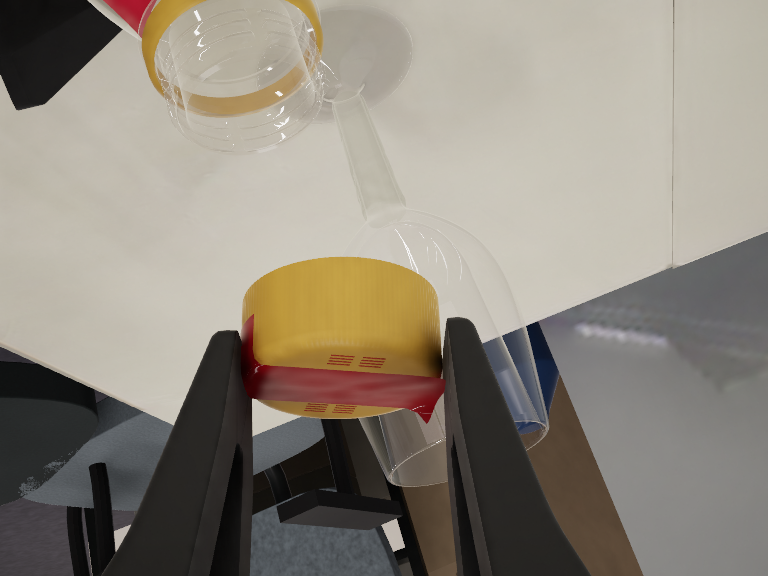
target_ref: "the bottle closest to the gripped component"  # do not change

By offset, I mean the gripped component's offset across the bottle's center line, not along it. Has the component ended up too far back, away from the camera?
Yes
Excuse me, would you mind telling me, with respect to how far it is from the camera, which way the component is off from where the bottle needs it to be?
Too far from the camera
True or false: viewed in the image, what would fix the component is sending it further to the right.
False
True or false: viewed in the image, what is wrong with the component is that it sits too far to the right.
True
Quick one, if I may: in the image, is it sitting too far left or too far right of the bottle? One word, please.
right
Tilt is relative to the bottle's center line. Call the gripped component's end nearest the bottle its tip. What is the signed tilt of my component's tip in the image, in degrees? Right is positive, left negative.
14°
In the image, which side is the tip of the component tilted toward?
Right
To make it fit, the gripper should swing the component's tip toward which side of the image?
Left
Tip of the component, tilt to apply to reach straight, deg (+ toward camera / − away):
3°
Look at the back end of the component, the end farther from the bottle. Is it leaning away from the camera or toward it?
Toward it
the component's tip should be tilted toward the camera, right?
yes
